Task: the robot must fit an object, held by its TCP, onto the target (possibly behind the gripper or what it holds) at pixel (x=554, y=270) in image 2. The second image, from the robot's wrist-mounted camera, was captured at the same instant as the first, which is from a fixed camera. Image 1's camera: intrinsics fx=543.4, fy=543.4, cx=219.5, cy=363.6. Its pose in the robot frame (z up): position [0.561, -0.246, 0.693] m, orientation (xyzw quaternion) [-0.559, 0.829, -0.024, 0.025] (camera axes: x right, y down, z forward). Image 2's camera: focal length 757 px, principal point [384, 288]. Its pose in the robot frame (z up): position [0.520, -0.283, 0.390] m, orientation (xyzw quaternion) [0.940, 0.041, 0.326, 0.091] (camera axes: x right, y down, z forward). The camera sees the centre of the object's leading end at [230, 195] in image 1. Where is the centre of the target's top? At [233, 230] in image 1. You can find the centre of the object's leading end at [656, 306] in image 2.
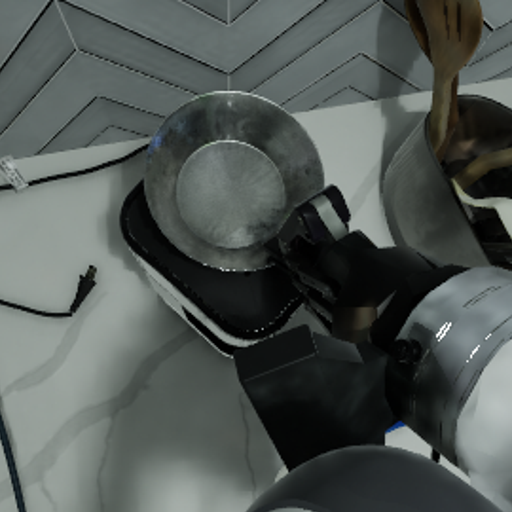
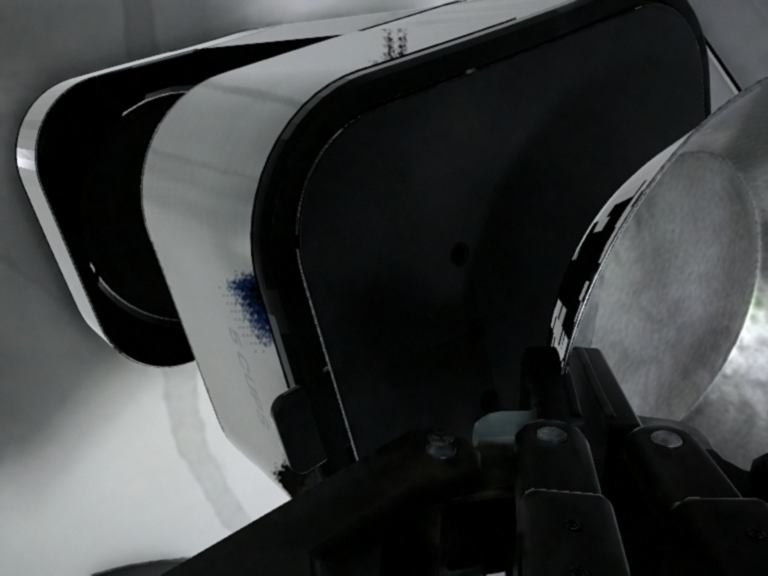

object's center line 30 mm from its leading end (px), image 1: [235, 179]
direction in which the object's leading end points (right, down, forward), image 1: [-0.10, 0.09, 0.99]
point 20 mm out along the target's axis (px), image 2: [614, 284]
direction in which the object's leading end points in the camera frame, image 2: [-0.57, -0.30, 0.76]
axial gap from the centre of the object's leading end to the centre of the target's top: 20.8 mm
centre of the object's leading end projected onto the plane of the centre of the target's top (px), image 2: [595, 291]
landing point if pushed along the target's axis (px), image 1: [230, 205]
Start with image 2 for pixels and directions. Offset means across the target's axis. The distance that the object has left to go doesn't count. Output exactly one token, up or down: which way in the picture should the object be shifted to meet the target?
up
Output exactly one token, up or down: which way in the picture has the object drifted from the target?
down
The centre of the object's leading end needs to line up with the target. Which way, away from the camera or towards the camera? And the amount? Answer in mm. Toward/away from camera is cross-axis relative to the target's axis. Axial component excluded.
towards, 20.9 mm
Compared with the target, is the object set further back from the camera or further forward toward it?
Further back
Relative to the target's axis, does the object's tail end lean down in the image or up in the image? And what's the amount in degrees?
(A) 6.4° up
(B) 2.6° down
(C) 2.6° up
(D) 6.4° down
D
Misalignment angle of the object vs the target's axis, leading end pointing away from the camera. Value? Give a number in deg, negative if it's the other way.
0.4
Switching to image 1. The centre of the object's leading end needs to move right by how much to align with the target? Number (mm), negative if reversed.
2.9
